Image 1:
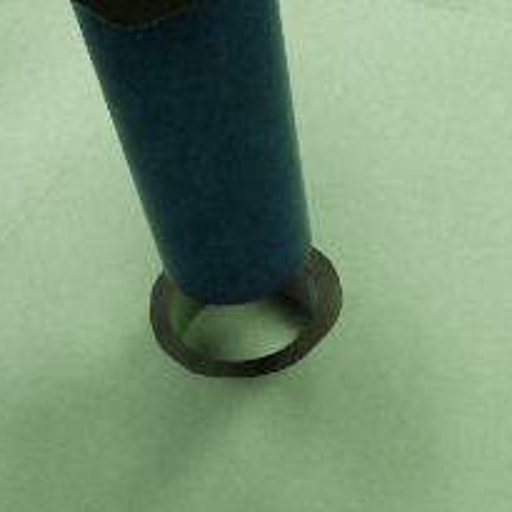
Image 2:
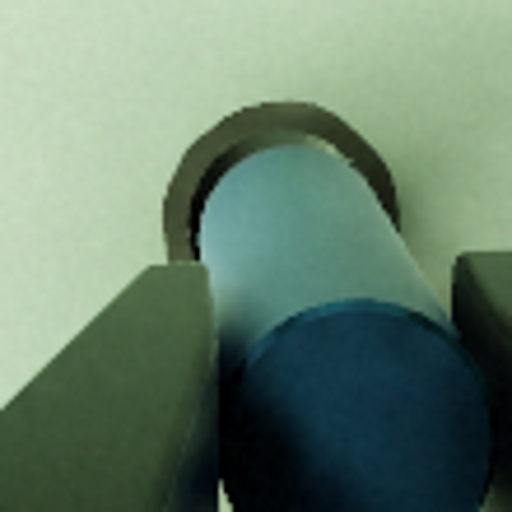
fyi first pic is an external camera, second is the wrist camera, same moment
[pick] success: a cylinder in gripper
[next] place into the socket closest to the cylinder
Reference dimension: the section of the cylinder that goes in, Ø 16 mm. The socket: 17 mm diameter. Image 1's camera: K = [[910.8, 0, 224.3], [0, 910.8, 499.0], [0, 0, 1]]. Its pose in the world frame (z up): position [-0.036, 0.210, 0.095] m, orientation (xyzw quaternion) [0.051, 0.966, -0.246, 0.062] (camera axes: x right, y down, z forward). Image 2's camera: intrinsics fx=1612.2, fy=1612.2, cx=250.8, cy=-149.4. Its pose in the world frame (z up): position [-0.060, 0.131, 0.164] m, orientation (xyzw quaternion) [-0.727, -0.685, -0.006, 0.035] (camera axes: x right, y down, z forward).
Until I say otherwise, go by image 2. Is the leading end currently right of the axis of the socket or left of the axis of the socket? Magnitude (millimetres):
0 mm
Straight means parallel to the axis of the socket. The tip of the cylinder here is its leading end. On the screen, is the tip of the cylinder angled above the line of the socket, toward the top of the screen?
Yes
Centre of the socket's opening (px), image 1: (242, 299)
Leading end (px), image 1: (237, 249)
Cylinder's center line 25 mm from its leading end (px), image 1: (186, 34)
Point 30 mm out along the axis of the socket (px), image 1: (197, 67)
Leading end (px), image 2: (291, 236)
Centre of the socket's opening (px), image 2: (281, 225)
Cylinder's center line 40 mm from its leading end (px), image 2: (340, 386)
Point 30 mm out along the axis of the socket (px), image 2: (312, 302)
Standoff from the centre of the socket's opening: 8 mm
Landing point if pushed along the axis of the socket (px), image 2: (284, 219)
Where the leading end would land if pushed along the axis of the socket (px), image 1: (246, 301)
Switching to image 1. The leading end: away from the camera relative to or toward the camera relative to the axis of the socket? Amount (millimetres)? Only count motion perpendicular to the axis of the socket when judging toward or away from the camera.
0 mm
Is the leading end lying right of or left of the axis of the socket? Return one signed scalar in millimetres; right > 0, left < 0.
0
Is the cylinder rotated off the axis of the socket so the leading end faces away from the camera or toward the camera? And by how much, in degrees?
Toward, 1°
